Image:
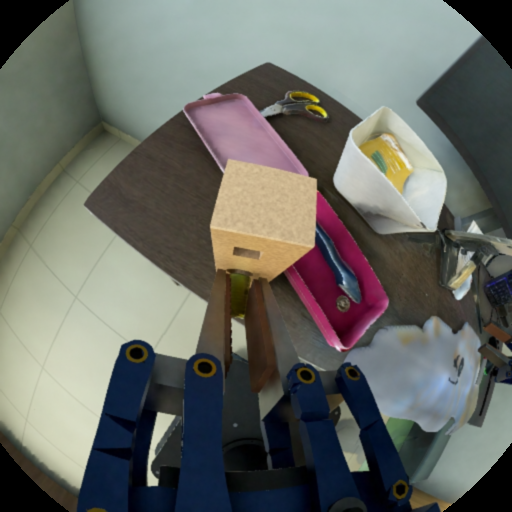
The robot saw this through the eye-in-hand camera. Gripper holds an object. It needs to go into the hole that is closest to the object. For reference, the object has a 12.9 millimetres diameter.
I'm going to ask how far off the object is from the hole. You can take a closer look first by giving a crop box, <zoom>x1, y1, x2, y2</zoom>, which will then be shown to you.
<zoom>190, 250, 290, 350</zoom>
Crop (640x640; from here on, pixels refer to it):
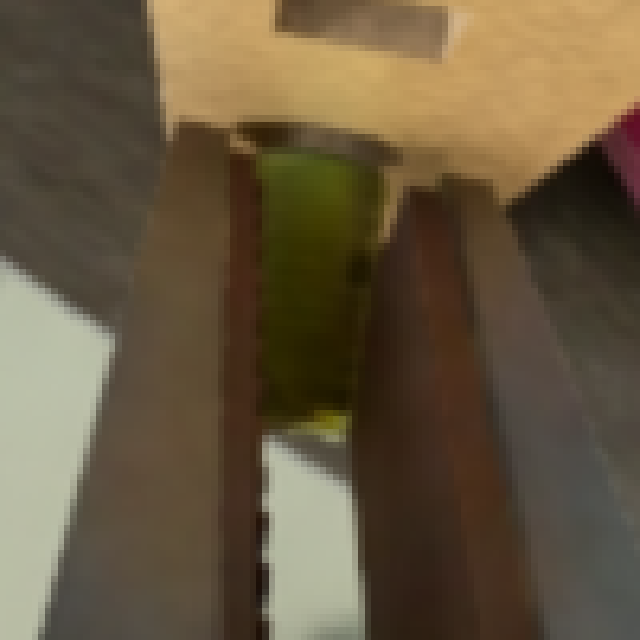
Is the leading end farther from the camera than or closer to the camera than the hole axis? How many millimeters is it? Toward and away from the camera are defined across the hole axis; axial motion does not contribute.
Unclear from this view: somewhere between 4.0 mm closer and 8.0 mm farther. I'd look again from closer, or from another side.
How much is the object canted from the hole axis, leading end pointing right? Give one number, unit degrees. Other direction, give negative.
0
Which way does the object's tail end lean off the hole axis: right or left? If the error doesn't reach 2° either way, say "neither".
neither
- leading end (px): x=318, y=164
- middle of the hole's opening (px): x=320, y=145
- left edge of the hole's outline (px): x=229, y=129
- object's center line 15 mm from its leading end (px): x=289, y=337
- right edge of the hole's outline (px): x=410, y=160
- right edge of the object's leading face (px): x=392, y=176
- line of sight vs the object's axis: 78°
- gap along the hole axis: 1.3 mm
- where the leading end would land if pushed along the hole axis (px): x=320, y=149
